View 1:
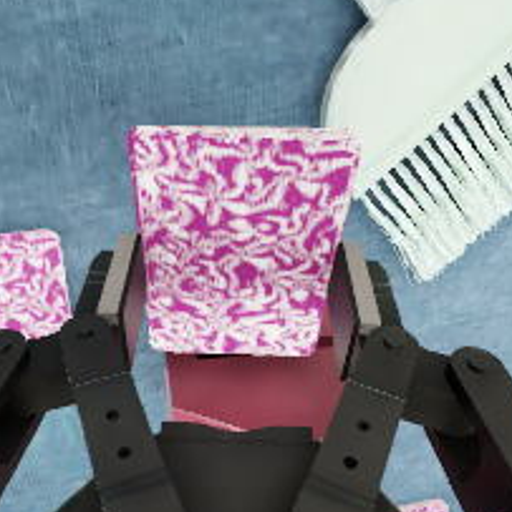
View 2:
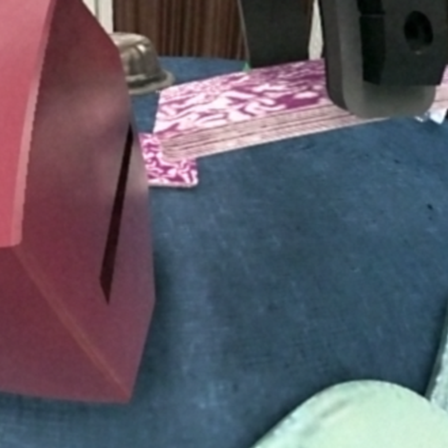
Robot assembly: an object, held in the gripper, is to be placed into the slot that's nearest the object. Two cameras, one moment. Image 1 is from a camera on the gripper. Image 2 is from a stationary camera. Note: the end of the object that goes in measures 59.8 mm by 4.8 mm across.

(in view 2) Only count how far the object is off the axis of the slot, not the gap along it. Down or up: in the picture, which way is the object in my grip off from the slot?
up
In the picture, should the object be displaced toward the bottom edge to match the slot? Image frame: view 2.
Yes
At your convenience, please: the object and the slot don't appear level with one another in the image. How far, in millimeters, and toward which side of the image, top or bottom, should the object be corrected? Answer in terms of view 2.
Toward the bottom, 16.1 mm
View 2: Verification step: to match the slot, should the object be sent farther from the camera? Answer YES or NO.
NO
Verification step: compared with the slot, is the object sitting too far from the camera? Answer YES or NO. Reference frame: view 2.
YES
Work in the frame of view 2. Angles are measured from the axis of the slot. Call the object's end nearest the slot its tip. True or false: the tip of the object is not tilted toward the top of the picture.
True
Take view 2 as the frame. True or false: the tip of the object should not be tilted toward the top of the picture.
False
